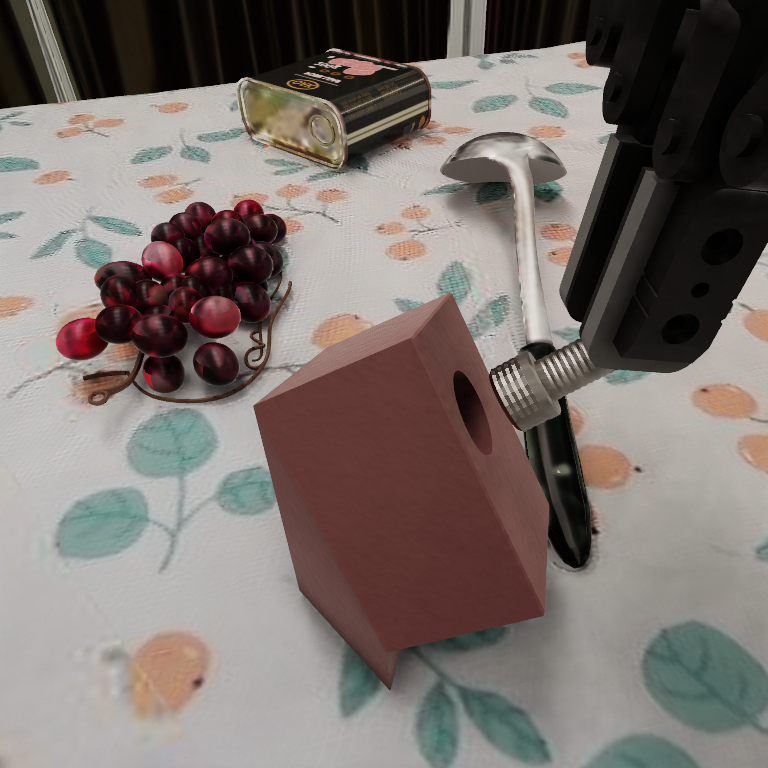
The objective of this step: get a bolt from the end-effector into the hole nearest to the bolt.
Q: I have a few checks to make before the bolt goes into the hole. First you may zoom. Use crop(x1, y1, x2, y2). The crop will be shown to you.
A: crop(410, 270, 640, 500)
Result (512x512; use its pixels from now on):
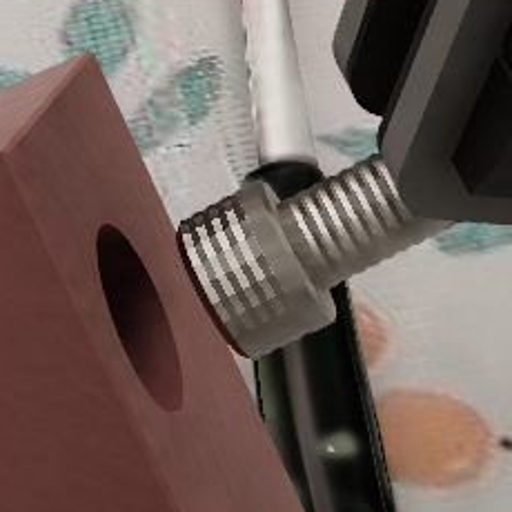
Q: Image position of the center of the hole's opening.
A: [141, 317]
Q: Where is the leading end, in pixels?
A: [210, 293]
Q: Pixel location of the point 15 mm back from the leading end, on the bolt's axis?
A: [346, 224]
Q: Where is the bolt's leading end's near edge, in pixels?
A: [197, 298]
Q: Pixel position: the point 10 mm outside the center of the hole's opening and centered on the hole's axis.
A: [231, 284]
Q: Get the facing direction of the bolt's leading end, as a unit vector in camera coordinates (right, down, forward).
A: [-0.83, 0.46, 0.31]
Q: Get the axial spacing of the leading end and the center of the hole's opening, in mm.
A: 7.8 mm
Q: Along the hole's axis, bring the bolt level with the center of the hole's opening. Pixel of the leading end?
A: [140, 319]
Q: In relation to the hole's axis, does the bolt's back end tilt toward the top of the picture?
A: yes
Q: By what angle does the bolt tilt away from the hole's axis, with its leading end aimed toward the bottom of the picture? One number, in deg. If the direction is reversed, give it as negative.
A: 6.9
